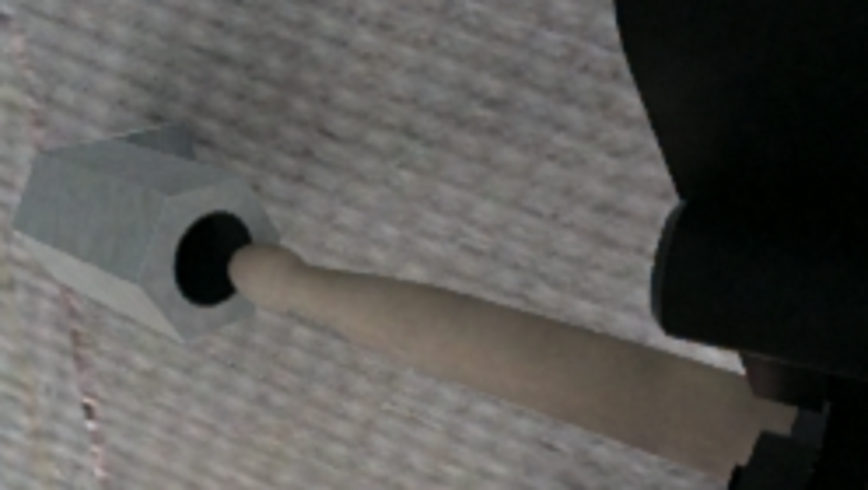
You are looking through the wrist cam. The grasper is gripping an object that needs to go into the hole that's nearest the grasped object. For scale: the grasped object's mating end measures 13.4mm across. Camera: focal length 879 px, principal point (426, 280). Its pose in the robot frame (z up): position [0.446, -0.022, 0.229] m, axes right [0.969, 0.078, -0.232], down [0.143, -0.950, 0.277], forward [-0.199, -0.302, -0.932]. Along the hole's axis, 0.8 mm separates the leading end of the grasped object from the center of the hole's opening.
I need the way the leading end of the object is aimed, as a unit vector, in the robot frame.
[-0.90, -0.02, -0.43]

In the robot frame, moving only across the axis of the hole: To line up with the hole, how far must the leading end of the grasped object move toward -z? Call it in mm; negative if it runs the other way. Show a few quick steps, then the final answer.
Move toward the bottom of the picture ≈ 0.8 mm, along [-0.20, -0.89, 0.40]
Move further from the camera ≈ -5.5 mm, along [0.40, -0.45, -0.80]
z: 0.8 × 0.4 + -5.5 × -0.8 = 4.7 mm
So: -4.7

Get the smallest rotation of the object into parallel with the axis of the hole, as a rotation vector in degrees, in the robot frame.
[1, -1, -1]

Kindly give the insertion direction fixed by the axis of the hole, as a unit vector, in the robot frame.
[-0.89, 0.00, -0.45]

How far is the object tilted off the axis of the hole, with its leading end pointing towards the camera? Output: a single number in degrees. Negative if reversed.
1

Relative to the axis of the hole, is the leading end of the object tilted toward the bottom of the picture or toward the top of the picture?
Down

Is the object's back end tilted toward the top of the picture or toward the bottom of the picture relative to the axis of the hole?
Up

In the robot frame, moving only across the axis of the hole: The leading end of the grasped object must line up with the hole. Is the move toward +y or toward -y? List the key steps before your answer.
Move toward the bottom of the picture ≈ 0.8 mm, along [-0.20, -0.89, 0.40]
Move further from the camera ≈ -5.5 mm, along [0.40, -0.45, -0.80]
y: 0.8 × -0.89 + -5.5 × -0.45 = 1.8 mm
So: +y

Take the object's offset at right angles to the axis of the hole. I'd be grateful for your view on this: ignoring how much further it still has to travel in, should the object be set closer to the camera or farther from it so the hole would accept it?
closer

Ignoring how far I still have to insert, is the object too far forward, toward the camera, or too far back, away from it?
It's too far back.

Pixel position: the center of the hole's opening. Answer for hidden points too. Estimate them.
(214, 259)

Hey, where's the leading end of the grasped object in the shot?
(237, 264)

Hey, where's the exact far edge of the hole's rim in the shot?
(247, 271)

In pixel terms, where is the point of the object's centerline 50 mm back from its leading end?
(418, 324)

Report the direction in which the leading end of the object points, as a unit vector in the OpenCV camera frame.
[-0.78, -0.23, 0.58]

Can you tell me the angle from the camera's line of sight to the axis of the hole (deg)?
40 degrees

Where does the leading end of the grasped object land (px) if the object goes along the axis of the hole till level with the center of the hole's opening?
(234, 263)
